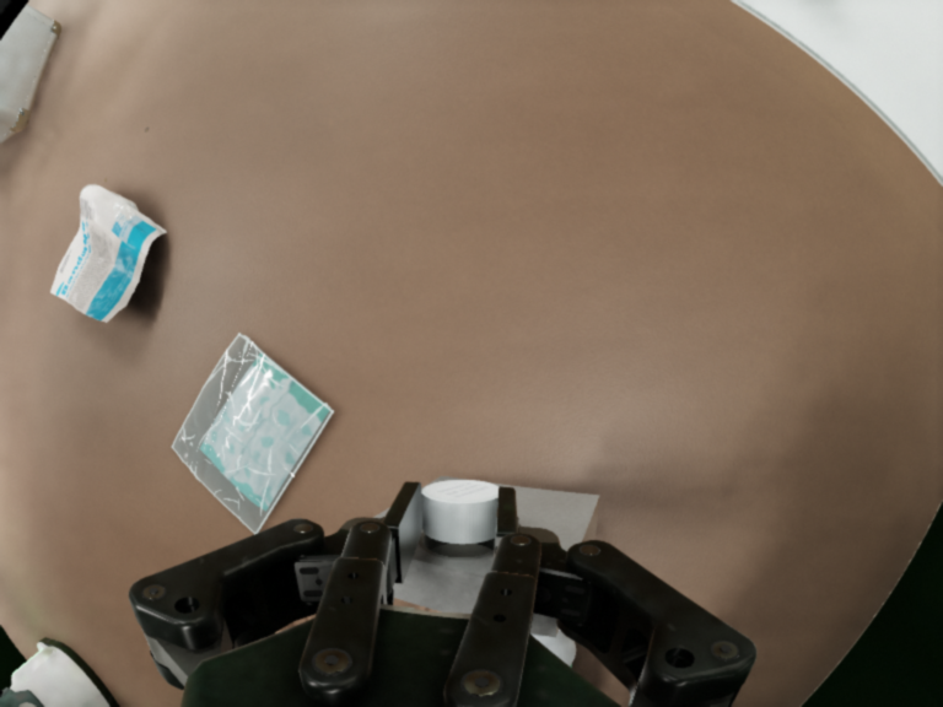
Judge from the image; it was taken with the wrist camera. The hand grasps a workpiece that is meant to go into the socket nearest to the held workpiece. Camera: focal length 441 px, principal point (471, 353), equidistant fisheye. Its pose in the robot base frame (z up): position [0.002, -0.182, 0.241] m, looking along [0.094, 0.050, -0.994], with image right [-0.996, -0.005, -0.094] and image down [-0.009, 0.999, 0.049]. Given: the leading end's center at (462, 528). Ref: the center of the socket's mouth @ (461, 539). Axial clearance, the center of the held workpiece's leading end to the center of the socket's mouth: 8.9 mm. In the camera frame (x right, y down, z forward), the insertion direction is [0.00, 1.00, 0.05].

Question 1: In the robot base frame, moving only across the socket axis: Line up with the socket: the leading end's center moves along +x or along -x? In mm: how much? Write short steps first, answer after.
Move right ≈ -0.4 mm, along [-0.99, 0.00, -0.11]
Move to the far side ≈ 8.5 mm, along [0.11, 0.00, -0.99]
x: -0.4 × -0.99 + 8.5 × 0.11 = 1.3 mm
Answer: +x, 1.3 mm

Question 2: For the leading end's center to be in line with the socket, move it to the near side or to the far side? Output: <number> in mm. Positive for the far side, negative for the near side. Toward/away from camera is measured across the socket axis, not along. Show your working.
Leading end at (462, 528), socket at (461, 539)
Gap along the axis ≈ 8.9 mm
Pushed straight in, it lands at (462, 549)
Its miss has a component of 9.7 px to the near side
Scale that way ≈ 1.15 px/mm
Offset = 9.7 / 1.15 = 8.4 mm
Answer: +8.4

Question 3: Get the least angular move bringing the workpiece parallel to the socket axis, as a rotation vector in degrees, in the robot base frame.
[-4, 0, 0]

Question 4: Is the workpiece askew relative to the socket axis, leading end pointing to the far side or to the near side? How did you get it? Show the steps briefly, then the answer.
Leading end at (462, 528)
10 mm back along its center line: (462, 504)
If it were straight, that would be at (462, 504)
The difference has a component of 0.8 px to the far side
At about 1.01 px/mm, that's 0.8 / 1.01 = 0.8 mm
Its rear end leans asin(0.8 / 10) = 5° that way, so its leading end points to the near side
Answer: near side

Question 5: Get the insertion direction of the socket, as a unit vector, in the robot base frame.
[0.00, 1.00, 0.00]

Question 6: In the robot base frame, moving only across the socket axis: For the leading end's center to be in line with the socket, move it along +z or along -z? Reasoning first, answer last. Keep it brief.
Move right ≈ -0.4 mm, along [-0.99, 0.00, -0.11]
Move to the far side ≈ 8.5 mm, along [0.11, 0.00, -0.99]
z: -0.4 × -0.11 + 8.5 × -0.99 = -8.4 mm
Answer: -z

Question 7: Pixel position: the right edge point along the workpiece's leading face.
(502, 528)

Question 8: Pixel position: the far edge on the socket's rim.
(461, 523)

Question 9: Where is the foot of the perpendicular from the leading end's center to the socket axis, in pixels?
(461, 519)

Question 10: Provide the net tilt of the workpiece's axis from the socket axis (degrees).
4°

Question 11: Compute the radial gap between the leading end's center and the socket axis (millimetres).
8.5 mm
